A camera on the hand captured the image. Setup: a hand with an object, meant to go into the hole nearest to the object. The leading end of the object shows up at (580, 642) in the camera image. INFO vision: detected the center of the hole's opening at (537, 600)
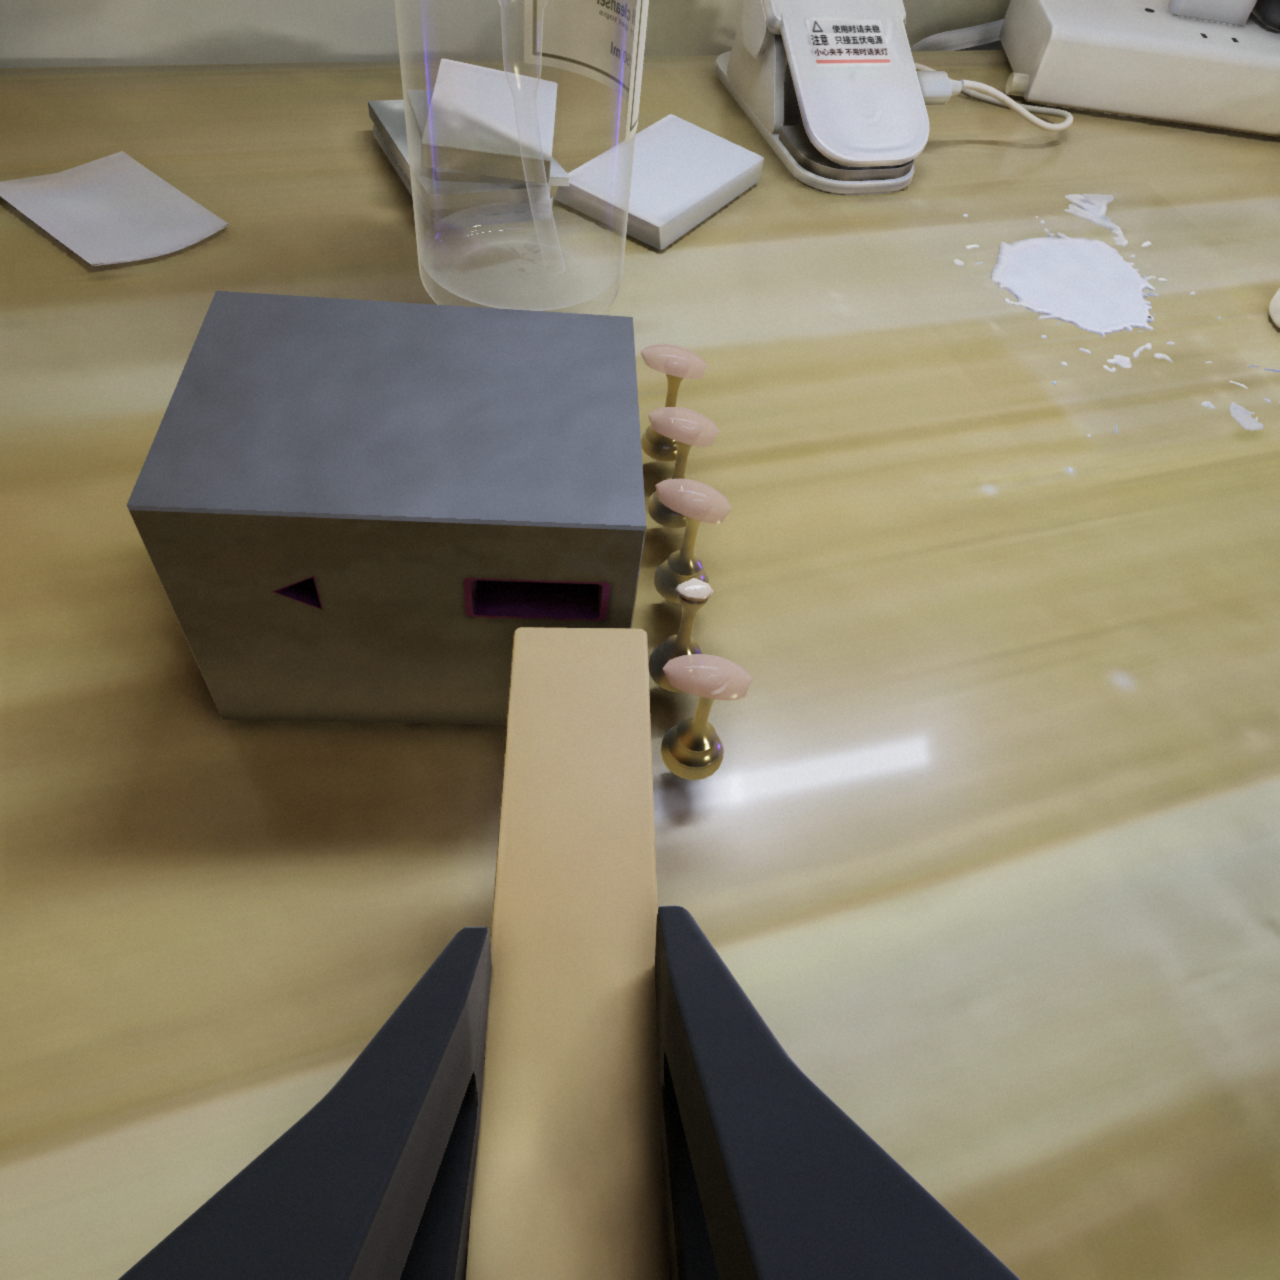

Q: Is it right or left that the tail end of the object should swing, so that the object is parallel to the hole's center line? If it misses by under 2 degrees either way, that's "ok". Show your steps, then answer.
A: Leading end at (580, 642)
50 mm back along its center line: (574, 977)
If it were straight, that would be at (582, 978)
The difference has a component of 8.2 px left
At about 8.58 px/mm, that's 8.2 / 8.58 = 1.0 mm
Its tail end leans asin(1.0 / 50) = 1° that way, so its leading end points right
Answer: ok
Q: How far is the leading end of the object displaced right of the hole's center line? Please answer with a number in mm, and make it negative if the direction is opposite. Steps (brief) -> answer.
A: Leading end at (580, 642), hole at (537, 600)
Gap along the axis ≈ 11.8 mm
Pushed straight in, it lands at (580, 583)
Its miss has a component of 43.2 px right
Scale that way ≈ 6.32 px/mm
Offset = 43.2 / 6.32 = 6.8 mm
Answer: 6.8
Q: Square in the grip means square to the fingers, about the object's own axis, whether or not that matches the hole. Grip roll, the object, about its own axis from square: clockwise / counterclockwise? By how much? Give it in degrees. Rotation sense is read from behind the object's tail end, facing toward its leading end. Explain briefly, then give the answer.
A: Across its leading end, its midline runs from (515, 641) to (645, 642)
Square in the fingers, that would run from (515, 642) to (645, 642)
So it's rolled about 1° clockwise
Answer: 1 degree clockwise
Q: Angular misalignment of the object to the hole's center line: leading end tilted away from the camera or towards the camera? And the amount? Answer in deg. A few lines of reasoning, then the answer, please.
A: If it were straight, the object would be seen about 52° from end-on
It's seen about 51° from end-on
Its tail end leans 52 - 51 = 1° towards the camera, so its leading end points away from the camera
Answer: 1 degree away
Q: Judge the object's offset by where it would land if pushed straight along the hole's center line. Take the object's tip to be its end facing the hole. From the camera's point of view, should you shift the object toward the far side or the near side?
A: The far side
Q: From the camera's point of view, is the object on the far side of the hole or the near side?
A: The near side
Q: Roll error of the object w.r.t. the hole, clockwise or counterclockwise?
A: Counterclockwise
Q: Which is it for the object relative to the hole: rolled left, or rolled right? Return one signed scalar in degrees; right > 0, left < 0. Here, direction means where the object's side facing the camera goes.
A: -3
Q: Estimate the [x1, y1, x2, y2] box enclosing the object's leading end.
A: [513, 625, 647, 658]
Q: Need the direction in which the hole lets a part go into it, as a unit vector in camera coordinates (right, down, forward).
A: [-0.04, -0.79, 0.62]
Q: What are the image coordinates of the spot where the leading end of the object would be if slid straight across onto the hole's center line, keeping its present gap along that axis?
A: (535, 658)
